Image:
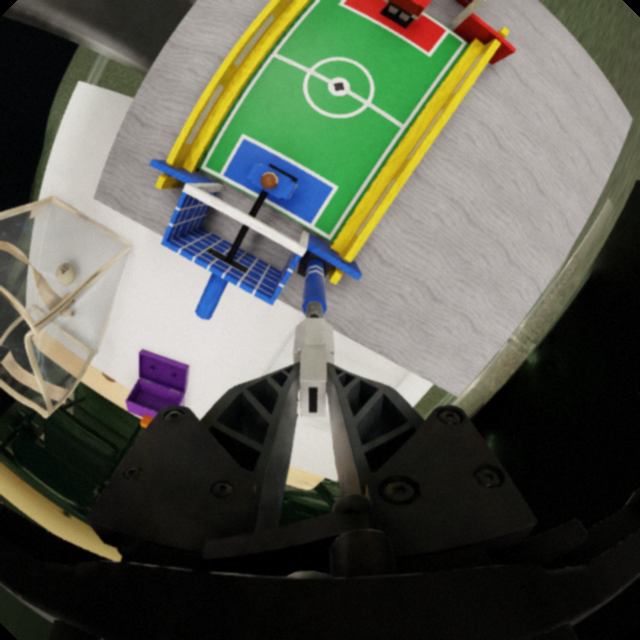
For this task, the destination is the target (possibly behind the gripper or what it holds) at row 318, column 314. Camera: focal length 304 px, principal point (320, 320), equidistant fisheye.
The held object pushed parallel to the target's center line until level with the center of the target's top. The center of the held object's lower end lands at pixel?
(314, 320)
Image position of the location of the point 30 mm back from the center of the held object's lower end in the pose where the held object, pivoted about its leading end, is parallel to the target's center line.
(313, 371)
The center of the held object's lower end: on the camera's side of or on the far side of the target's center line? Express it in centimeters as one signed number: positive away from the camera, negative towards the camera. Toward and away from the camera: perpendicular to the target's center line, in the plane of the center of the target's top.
0.07
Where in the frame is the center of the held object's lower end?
(314, 332)
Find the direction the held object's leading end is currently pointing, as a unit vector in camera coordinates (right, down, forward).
[0.00, -0.59, 0.81]
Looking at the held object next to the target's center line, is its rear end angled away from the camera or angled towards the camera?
Away
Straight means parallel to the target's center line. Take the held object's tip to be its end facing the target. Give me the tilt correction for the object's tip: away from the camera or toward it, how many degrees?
Away from the camera, 11°
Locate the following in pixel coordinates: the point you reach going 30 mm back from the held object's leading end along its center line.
(313, 383)
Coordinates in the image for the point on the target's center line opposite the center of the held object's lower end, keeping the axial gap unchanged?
(313, 330)
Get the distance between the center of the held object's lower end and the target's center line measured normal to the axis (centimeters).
0.07 cm
